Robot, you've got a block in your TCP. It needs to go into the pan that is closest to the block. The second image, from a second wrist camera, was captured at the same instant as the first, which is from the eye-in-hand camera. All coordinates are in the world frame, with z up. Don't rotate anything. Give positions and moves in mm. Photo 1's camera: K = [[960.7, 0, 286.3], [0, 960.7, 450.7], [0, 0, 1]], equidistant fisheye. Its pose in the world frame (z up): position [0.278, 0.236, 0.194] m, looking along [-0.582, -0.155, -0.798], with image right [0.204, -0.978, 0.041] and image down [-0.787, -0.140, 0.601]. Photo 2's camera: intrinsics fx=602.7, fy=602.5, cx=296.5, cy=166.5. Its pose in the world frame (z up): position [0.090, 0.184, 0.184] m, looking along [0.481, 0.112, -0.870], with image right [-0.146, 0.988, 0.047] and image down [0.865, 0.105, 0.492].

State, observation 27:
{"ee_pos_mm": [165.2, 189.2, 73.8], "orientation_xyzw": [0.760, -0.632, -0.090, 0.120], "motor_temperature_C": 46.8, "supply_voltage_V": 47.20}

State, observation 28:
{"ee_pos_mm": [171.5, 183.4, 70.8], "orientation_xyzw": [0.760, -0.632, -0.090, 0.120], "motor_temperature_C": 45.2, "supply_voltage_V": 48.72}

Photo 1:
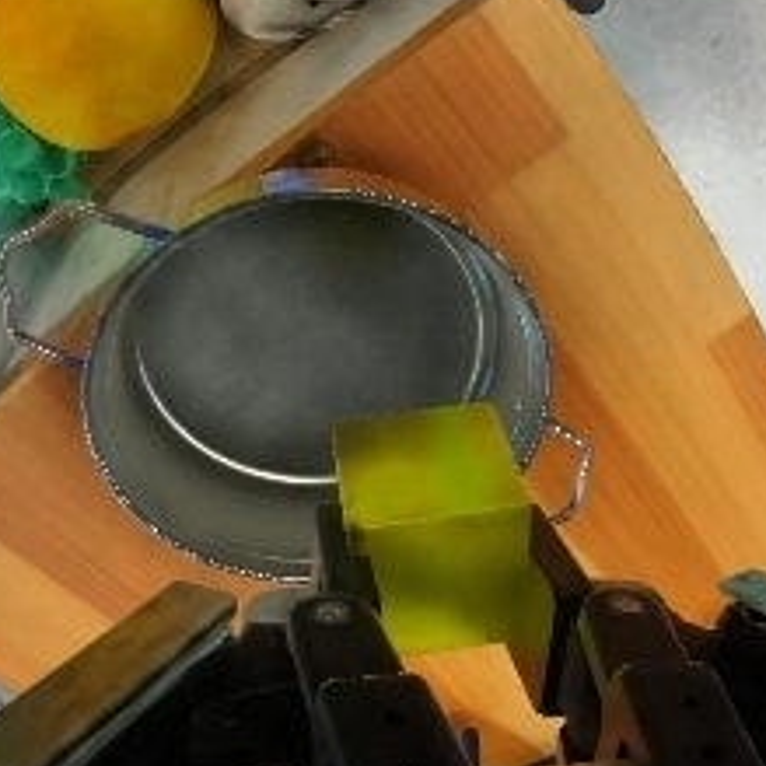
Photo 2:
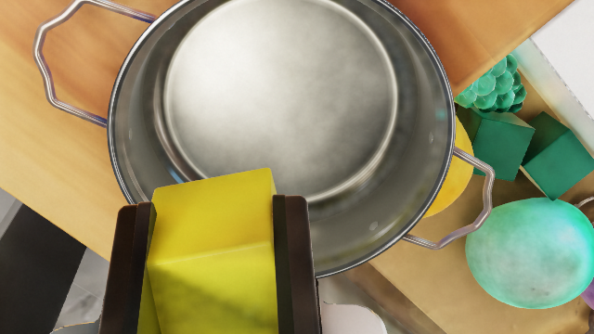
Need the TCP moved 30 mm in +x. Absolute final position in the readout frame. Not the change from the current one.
[201.5, 183.4, 70.8]

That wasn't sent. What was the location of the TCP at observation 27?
[165.2, 189.2, 73.8]

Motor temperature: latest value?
45.2 C
